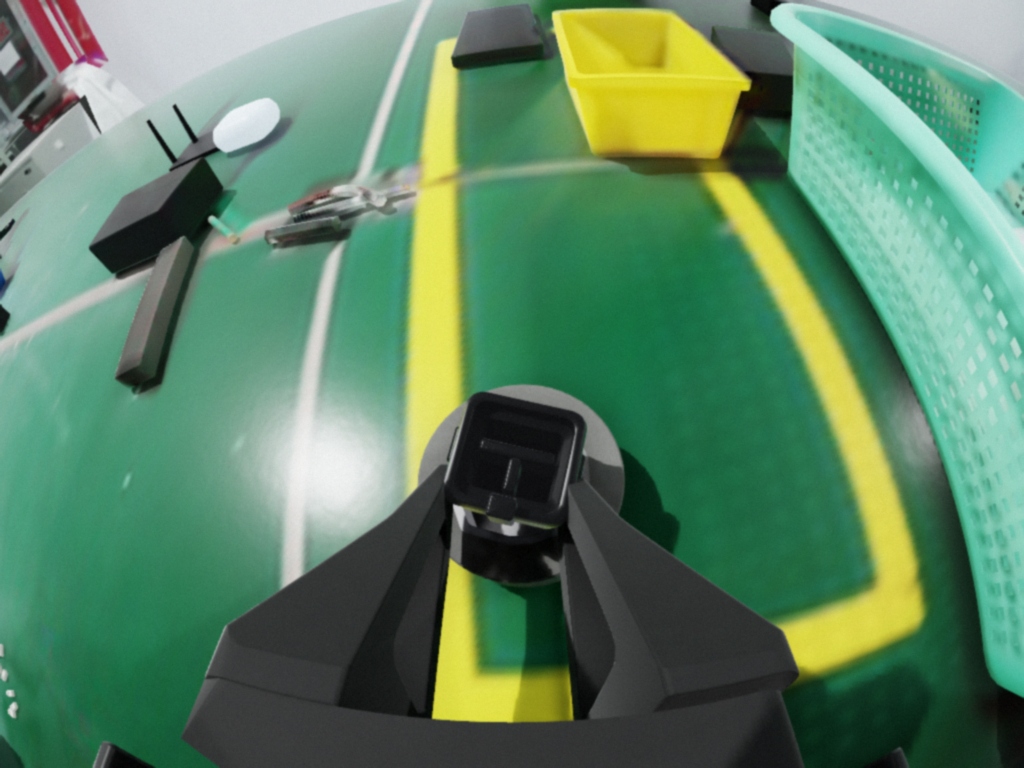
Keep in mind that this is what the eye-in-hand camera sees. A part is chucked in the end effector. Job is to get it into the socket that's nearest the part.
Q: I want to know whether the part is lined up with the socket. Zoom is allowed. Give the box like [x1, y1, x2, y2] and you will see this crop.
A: [440, 400, 640, 600]
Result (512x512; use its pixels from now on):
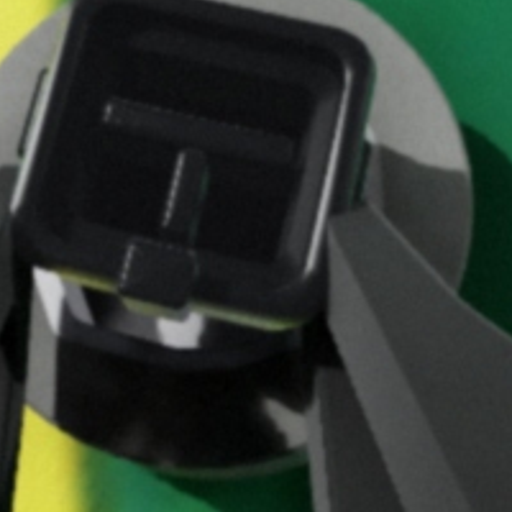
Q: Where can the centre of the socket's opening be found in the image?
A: [201, 197]
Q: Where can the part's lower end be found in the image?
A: [196, 194]
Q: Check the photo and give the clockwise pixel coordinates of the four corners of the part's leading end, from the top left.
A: [107, 58], [342, 111], [292, 336], [46, 276]
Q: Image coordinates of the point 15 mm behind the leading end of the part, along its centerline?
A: [195, 163]
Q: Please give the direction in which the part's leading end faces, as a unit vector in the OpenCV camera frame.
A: [0.02, 0.39, 0.92]
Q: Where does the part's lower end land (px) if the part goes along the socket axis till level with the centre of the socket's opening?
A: [200, 203]
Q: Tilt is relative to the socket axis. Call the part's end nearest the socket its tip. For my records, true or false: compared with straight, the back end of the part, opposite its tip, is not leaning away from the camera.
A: True
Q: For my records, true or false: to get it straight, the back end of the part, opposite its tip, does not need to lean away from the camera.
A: False
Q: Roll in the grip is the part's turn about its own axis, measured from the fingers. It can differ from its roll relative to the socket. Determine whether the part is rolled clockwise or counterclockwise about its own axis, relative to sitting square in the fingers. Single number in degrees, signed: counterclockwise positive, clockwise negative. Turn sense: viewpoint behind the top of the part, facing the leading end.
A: -13
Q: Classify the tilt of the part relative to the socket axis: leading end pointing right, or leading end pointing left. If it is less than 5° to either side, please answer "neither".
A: neither
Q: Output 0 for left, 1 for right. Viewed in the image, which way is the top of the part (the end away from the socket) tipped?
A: 1
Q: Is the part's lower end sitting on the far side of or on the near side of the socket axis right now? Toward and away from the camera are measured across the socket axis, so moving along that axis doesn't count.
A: near side
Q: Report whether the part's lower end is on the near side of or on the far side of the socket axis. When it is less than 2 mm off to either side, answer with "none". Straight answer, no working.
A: none
